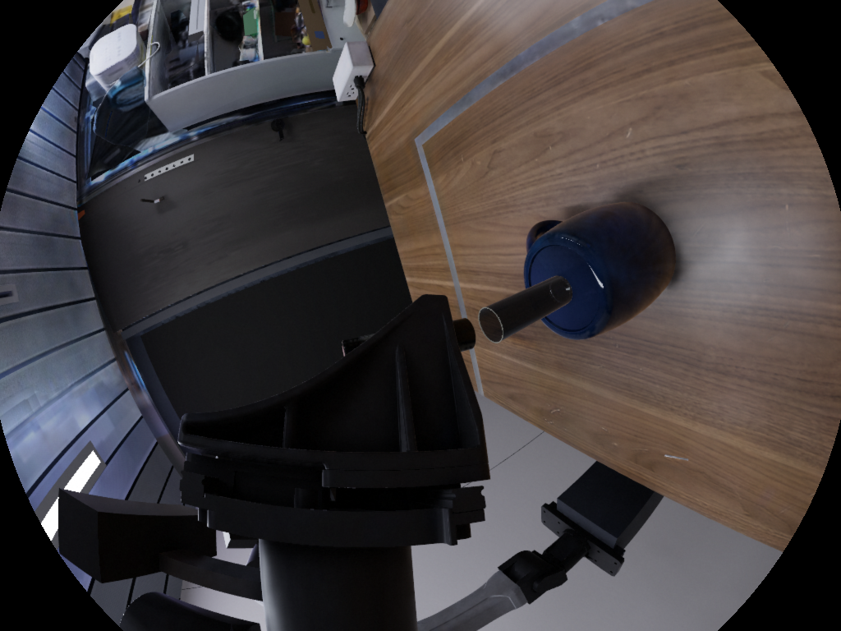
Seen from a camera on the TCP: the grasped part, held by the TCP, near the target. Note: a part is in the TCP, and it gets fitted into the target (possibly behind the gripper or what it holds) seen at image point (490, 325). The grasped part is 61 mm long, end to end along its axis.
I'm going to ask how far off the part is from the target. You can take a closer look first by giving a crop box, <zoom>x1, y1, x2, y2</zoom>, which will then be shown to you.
<zoom>430, 270, 530, 370</zoom>
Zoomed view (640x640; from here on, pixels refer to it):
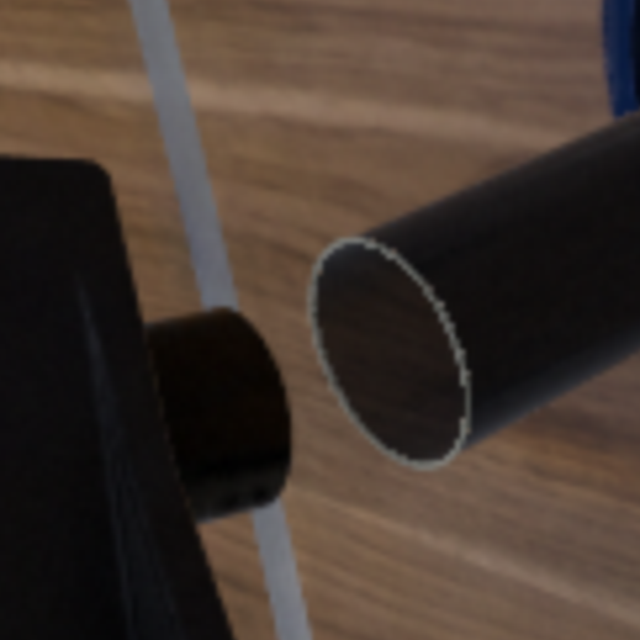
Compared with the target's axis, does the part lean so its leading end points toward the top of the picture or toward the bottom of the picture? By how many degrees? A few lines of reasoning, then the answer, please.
Leading end at (243, 406)
10 mm back along its center line: (127, 434)
If it were straight, that would be at (136, 457)
The difference has a component of 24.5 px toward the top of the picture
At about 13.36 px/mm, that's 24.5 / 13.36 = 1.8 mm
Its rear end leans asin(1.8 / 10) = 10° that way, so its leading end points toward the bottom of the picture
So: Down, 10°
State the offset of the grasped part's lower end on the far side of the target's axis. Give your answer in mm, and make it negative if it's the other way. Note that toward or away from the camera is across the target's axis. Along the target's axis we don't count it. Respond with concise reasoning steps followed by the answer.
Leading end at (243, 406), target at (384, 355)
Gap along the axis ≈ 9.5 mm
Pushed straight in, it lands at (339, 361)
Its miss has a component of 43.6 px further from the camera
Scale that way ≈ 6.72 px/mm
Offset = 43.6 / 6.72 = 6.5 mm
So: 6.5
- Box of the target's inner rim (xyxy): [312, 244, 462, 462]
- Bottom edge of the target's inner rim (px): (434, 461)
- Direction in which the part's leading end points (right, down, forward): [0.93, -0.18, 0.31]
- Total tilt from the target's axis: 11°
